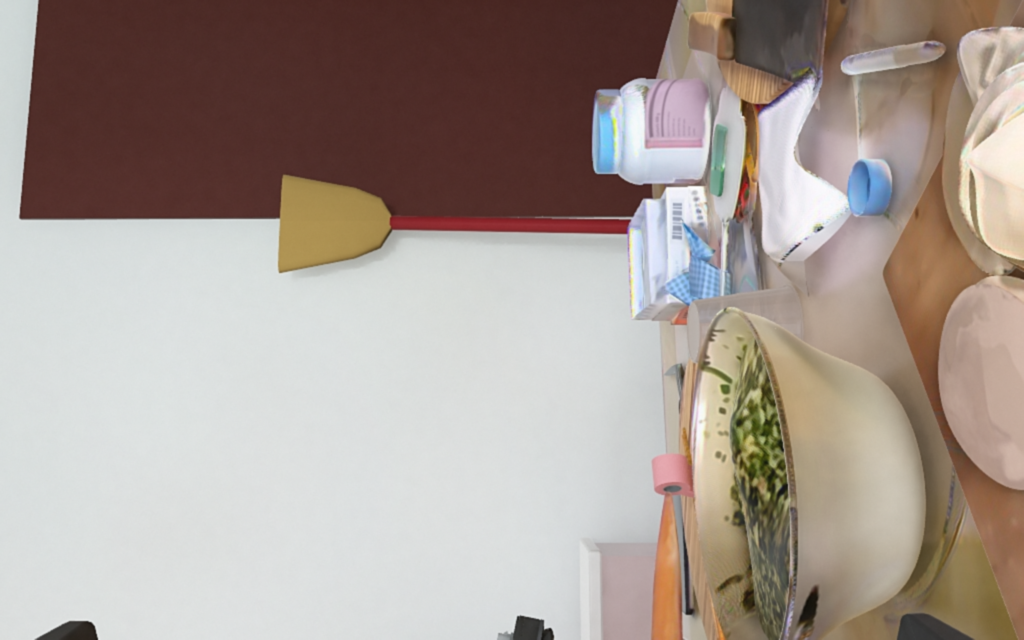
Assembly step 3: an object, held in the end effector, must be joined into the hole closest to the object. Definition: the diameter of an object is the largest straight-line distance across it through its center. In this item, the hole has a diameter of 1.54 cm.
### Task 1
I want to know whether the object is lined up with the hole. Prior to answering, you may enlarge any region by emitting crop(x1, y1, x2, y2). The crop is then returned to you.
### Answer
crop(640, 460, 740, 560)
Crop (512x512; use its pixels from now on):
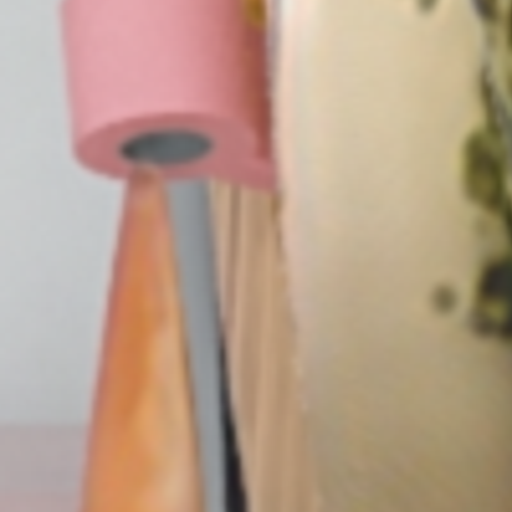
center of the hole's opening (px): (165, 147)
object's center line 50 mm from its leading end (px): (142, 434)
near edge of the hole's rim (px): (164, 131)
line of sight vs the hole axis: 68.3°
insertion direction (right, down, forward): [0.00, -0.83, 0.55]
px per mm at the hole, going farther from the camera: 2.1
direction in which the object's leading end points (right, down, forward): [0.11, -0.84, 0.53]
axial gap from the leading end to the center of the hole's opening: 3 mm
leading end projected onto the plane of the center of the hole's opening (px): (144, 148)
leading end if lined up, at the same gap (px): (167, 163)
